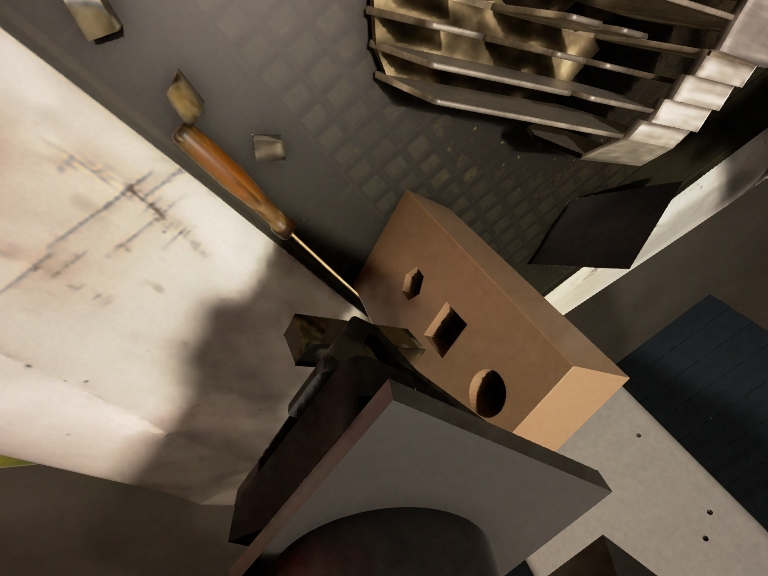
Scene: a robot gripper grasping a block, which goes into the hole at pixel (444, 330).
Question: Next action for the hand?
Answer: Tilt the block's tail end 2.4 deg up in the image and 11.2 deg away from the camera, pivoting on its leading end. Shift the block 14.9 mm up in the image and 12.3 mm towards the camera. Then guide it straight in.

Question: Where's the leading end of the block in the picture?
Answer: (407, 352)

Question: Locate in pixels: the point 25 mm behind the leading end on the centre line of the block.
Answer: (373, 348)

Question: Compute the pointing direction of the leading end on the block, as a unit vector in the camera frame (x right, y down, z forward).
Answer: [0.70, 0.18, 0.69]

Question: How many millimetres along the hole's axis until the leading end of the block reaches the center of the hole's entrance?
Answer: 10.9 mm

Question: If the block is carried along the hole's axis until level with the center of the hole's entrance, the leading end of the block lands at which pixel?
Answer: (423, 355)

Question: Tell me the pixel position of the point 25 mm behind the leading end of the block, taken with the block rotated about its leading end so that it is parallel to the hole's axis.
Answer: (367, 344)
